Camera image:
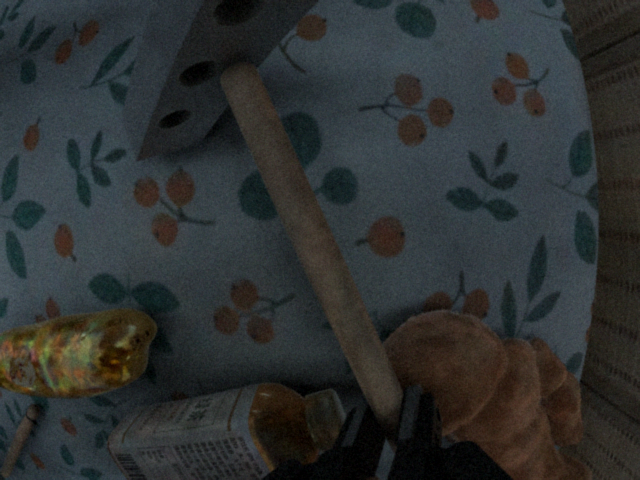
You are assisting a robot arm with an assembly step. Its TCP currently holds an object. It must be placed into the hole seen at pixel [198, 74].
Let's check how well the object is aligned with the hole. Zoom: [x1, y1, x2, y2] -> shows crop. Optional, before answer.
[170, 30, 330, 190]
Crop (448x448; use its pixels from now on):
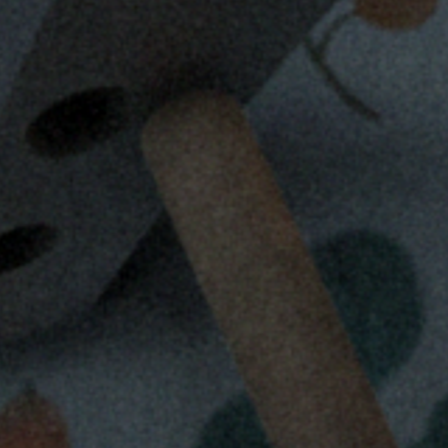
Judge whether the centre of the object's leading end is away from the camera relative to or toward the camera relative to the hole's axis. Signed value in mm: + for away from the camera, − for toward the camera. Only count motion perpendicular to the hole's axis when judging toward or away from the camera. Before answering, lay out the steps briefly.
Leading end at [181, 107], hole at [80, 123]
Gap along the axis ≈ 1.1 mm
Pushed straight in, it lands at [179, 102]
Its miss has a component of 19.4 px away from the camera
Scale that way ≈ 3.07 px/mm
Offset = 19.4 / 3.07 = 6.3 mm
So: 6.3
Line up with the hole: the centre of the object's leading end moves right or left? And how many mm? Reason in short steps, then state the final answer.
Leading end at [181, 107], hole at [80, 123]
Gap along the axis ≈ 1.1 mm
Pushed straight in, it lands at [179, 102]
Its miss has a component of 99.1 px right
Scale that way ≈ 6.74 px/mm
Offset = 99.1 / 6.74 = 14.7 mm
So: left, 14.7 mm
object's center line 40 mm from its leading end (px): [282, 330]
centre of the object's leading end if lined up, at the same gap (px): [83, 129]
